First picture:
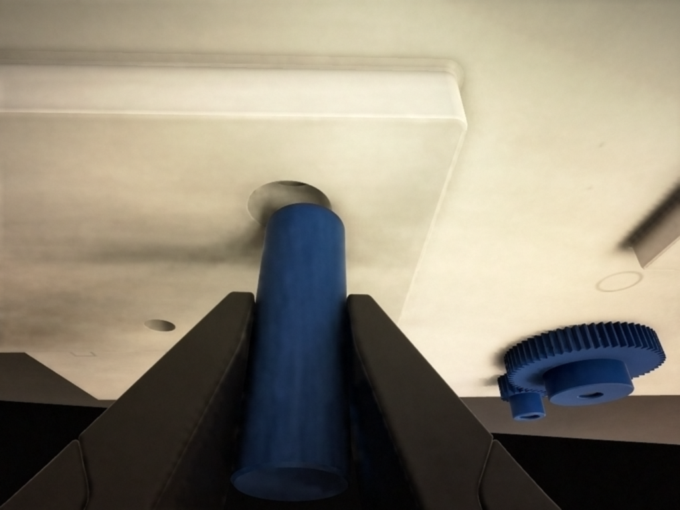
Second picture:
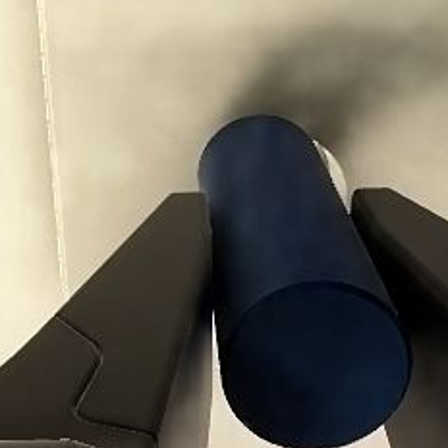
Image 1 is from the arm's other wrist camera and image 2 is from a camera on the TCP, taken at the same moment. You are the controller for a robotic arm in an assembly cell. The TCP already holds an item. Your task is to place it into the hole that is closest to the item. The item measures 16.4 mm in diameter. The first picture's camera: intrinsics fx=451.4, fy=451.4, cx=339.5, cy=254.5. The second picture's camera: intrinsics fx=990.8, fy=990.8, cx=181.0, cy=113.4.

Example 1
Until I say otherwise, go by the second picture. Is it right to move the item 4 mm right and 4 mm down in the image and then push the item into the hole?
No. Tilt the item's back end 10 deg up in the image, pivoting on its leading end. Then make that move, and push it straight in.
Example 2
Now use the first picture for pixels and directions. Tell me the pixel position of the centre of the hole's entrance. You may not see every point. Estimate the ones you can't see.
(289, 209)
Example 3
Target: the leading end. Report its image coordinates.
(305, 231)
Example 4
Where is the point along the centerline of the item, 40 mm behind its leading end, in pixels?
(295, 419)
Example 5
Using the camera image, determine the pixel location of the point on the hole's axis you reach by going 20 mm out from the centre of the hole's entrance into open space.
(284, 296)
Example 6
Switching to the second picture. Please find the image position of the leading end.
(259, 173)
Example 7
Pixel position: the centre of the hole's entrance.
(283, 195)
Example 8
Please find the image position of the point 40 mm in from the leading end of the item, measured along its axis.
(302, 319)
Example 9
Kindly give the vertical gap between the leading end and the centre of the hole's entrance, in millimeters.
3 mm
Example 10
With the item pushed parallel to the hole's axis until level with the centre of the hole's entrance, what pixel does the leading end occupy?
(257, 169)
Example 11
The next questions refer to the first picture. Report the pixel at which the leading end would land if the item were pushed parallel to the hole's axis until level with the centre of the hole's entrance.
(306, 220)
